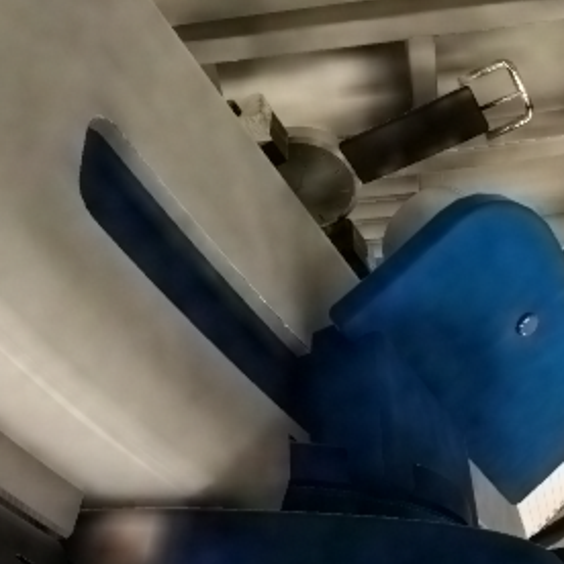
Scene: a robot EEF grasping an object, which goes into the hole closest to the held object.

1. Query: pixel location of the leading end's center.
(302, 171)

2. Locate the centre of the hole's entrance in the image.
(311, 111)

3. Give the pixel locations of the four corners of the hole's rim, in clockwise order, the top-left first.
(198, 65), (407, 39), (417, 155), (226, 173)

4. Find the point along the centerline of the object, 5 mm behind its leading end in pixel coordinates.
(300, 182)

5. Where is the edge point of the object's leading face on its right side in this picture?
(359, 179)

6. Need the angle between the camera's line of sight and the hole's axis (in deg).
31°

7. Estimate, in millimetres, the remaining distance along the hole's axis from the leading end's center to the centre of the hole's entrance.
31 mm

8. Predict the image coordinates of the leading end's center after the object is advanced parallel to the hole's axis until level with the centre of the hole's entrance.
(309, 117)

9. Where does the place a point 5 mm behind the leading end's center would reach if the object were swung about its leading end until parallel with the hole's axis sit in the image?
(301, 181)

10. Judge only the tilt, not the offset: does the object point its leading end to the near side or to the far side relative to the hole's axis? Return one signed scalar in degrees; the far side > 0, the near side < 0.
-1

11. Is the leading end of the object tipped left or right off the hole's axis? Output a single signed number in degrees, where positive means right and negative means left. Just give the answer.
2

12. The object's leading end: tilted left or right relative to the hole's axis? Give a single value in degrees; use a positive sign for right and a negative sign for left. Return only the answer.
2

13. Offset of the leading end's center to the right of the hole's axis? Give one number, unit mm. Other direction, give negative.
-1

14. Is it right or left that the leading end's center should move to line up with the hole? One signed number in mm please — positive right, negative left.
1

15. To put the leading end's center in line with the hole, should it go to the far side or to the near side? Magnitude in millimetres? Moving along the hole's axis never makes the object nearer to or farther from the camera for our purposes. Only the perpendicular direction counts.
near side, 2 mm

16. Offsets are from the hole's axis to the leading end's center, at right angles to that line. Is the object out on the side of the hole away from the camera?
Yes
